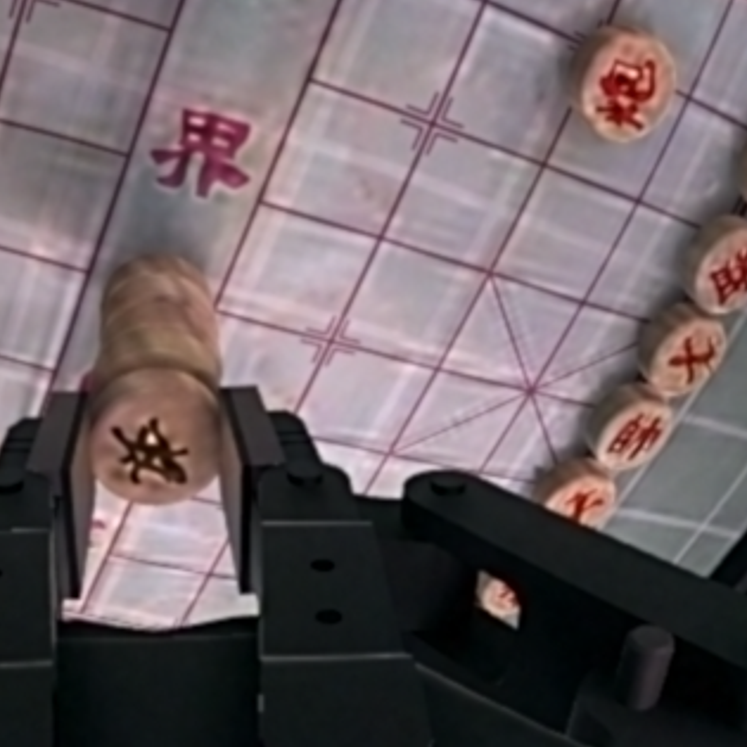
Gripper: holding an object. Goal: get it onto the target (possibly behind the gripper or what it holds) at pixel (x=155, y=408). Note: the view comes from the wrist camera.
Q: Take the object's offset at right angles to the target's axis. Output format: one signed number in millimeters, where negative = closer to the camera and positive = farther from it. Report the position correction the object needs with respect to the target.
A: -2
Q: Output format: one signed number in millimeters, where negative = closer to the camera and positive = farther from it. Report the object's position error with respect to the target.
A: 2
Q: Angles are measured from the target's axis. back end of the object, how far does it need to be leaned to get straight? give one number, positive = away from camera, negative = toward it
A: +7.5°
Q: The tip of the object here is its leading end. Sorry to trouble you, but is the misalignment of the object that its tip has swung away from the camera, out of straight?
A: Yes
